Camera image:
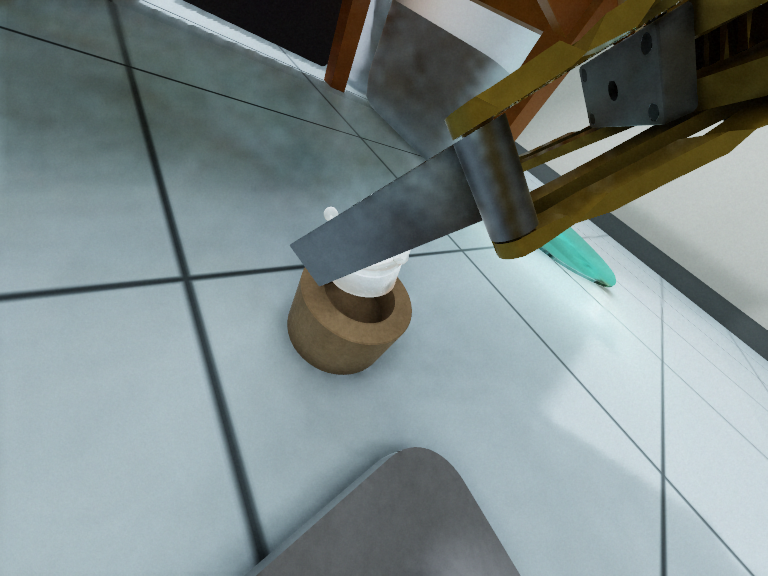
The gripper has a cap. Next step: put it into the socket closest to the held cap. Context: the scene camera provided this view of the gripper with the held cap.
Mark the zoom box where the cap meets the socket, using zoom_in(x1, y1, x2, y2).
zoom_in(310, 220, 440, 350)
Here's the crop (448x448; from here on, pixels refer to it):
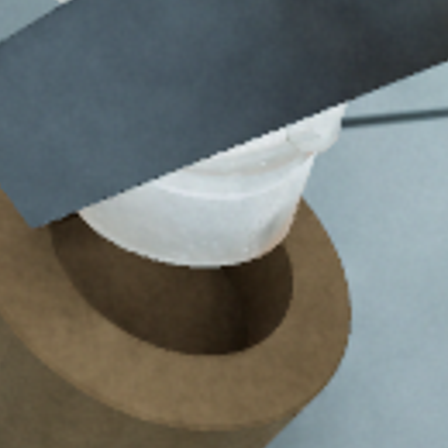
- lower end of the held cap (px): (181, 189)
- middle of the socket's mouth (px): (178, 243)
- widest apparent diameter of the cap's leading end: 231 px
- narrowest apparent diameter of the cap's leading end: 136 px
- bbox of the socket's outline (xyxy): [49, 148, 292, 356]
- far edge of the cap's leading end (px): (217, 136)
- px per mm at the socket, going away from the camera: 4.0
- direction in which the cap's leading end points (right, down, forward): [-0.23, 0.76, 0.61]
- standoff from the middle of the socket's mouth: 9.5 mm
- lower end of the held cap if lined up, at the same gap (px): (199, 208)
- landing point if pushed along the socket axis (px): (161, 224)
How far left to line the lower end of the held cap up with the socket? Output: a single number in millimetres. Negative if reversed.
-4.2
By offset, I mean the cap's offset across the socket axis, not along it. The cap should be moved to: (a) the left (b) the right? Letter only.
b
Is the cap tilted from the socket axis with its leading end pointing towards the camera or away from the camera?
towards
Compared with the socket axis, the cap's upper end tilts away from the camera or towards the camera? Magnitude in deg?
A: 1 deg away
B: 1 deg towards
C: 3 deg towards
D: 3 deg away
D
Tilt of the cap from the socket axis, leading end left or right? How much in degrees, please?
14 deg right
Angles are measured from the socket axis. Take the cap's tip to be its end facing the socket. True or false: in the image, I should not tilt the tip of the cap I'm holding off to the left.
False
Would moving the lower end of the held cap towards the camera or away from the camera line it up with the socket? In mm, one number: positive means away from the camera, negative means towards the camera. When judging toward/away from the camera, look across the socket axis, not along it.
-1.9
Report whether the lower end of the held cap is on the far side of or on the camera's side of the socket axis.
far side
